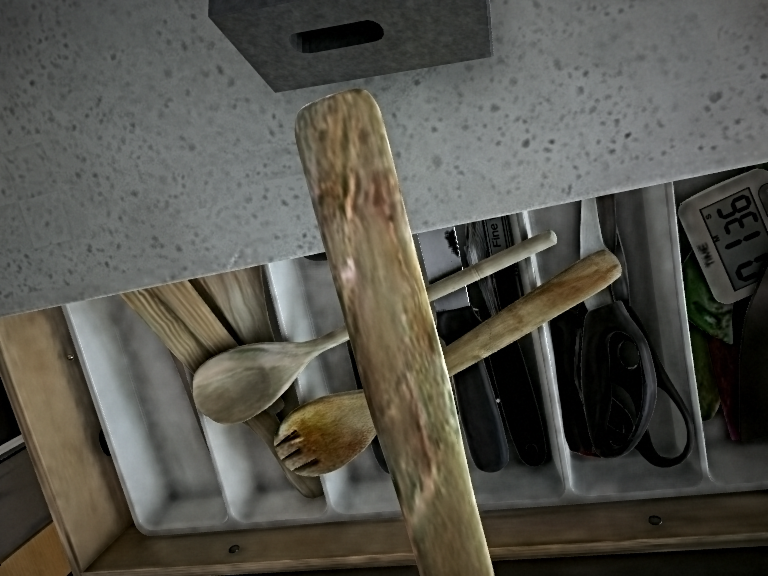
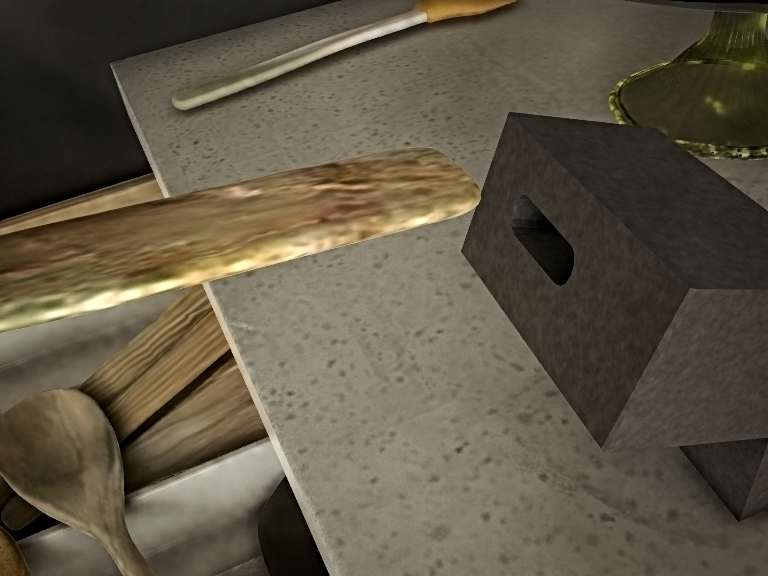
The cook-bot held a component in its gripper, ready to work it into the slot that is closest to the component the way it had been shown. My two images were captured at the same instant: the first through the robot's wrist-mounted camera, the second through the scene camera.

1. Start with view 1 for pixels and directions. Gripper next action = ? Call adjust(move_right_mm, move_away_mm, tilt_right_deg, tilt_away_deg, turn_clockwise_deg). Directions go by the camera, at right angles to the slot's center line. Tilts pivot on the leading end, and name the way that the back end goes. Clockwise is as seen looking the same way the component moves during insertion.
adjust(2.4, 19.1, -14, -7, -2)
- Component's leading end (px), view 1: (329, 95)
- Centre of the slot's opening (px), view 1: (336, 37)
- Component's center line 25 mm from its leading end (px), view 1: (352, 181)
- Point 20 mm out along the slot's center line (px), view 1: (337, 94)
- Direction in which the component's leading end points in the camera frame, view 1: [-0.26, -0.96, 0.01]
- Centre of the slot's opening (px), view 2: (540, 239)
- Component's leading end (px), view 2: (461, 173)
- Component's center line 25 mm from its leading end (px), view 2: (363, 197)
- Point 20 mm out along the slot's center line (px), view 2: (472, 236)
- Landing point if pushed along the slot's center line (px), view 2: (575, 181)

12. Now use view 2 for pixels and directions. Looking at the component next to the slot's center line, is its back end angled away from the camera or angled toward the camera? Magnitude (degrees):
4° toward

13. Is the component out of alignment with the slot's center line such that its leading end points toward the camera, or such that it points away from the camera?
Away

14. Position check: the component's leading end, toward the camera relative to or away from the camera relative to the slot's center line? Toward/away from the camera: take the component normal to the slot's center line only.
Toward
